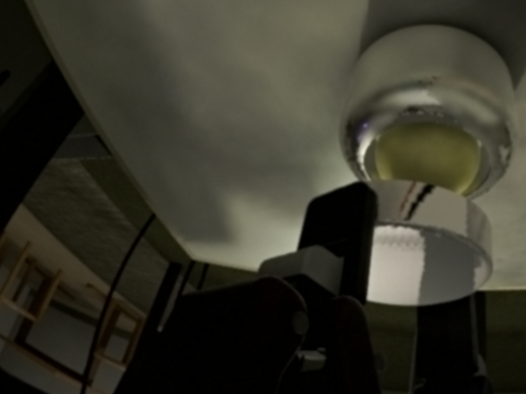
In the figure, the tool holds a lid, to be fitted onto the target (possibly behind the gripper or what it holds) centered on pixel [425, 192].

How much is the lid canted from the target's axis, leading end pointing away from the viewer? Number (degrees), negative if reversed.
0
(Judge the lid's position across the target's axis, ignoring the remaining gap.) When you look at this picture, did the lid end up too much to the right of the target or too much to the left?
left
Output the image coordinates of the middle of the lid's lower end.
x=399, y=234
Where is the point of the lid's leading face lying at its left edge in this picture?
x=310, y=224
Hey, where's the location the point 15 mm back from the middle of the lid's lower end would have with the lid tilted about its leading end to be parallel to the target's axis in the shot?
x=394, y=272
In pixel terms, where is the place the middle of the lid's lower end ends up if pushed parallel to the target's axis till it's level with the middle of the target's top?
x=404, y=190
